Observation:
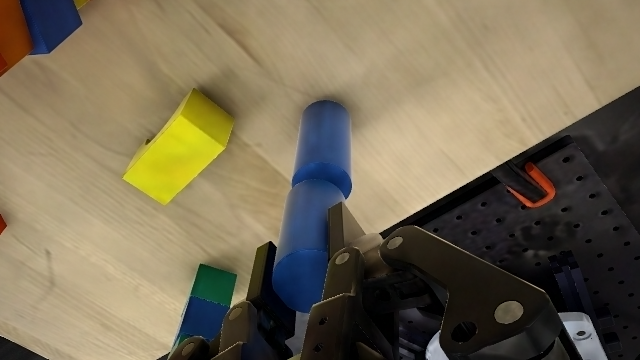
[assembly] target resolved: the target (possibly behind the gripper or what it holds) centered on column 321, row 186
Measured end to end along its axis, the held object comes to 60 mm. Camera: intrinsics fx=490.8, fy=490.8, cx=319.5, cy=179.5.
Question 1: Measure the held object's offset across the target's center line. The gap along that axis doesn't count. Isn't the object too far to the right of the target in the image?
No
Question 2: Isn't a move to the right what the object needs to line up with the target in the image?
Yes
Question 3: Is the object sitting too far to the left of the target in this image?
Yes
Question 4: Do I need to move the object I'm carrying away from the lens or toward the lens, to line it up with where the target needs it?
I need to move it toward the lens.
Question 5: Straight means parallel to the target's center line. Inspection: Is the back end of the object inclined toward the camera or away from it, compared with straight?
The back end is inclined 14° toward the camera.
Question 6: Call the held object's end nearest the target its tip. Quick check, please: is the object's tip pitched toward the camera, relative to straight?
No
